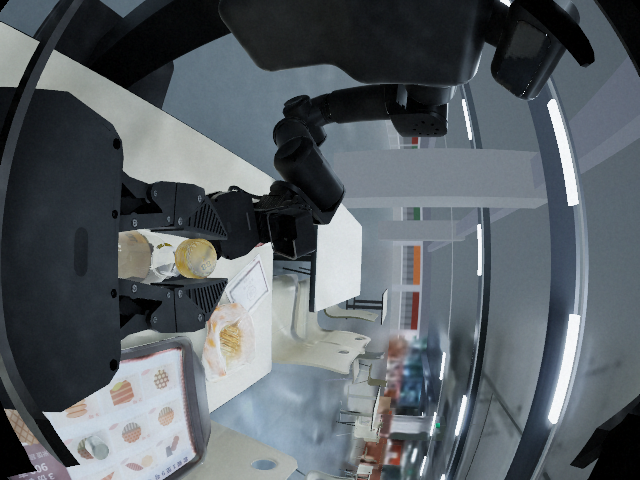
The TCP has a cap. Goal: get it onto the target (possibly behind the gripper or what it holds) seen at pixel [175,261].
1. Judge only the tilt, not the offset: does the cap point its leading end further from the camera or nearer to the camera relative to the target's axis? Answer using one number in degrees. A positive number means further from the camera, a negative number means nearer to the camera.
12

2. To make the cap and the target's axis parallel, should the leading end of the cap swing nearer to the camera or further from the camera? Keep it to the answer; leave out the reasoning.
Nearer

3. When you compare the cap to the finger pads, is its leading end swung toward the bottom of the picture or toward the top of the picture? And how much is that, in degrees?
Up, 1 deg

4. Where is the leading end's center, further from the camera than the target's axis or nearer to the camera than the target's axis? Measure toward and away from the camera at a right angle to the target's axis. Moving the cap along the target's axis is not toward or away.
Nearer

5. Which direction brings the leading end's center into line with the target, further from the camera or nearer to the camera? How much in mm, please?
Further, 4.3 mm

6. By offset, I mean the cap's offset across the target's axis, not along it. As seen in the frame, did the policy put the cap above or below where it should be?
Above

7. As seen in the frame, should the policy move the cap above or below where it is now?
Below
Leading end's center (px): [190, 258]
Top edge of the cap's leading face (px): [191, 239]
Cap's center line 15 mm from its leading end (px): [201, 258]
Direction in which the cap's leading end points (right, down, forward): [-0.87, 0.04, 0.49]
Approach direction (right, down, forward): [-0.95, 0.02, 0.30]
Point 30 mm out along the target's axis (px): [200, 262]
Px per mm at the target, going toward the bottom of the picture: 1.2
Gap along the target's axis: 22.6 mm
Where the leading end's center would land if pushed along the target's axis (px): [172, 257]
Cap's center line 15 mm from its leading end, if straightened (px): [204, 258]
